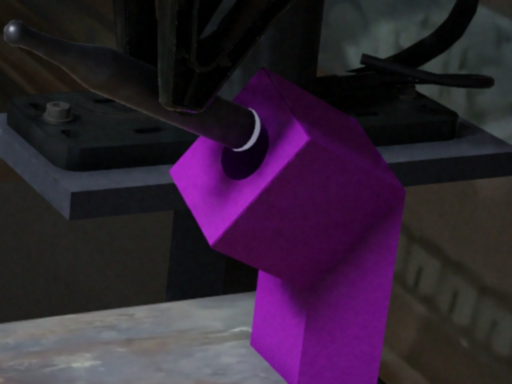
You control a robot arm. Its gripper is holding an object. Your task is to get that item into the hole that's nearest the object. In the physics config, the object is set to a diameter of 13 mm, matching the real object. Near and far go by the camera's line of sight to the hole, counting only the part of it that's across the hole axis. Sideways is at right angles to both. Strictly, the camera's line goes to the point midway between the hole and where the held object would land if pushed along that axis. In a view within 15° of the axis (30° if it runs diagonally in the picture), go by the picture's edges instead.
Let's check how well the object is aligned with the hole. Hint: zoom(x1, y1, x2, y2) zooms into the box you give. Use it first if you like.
zoom(90, 20, 310, 240)
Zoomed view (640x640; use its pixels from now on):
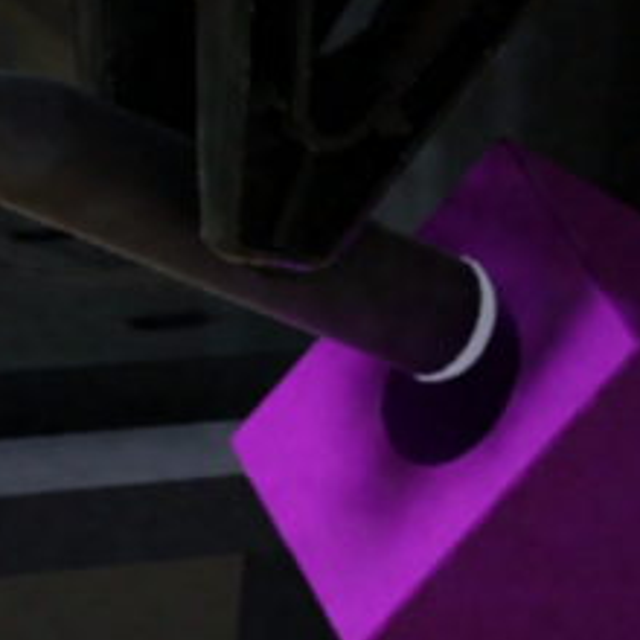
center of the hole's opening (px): (450, 378)
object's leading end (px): (461, 326)
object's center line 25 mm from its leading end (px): (281, 249)
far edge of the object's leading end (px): (427, 308)
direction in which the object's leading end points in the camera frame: [0.70, 0.28, 0.66]
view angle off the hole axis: 48°
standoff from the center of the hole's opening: 1.3 mm
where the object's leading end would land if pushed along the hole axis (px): (470, 330)
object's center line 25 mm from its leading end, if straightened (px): (292, 236)
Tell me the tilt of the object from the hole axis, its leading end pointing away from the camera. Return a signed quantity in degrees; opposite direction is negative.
-1
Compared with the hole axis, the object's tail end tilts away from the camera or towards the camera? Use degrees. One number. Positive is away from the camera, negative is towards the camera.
1
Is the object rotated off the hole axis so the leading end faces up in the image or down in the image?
up
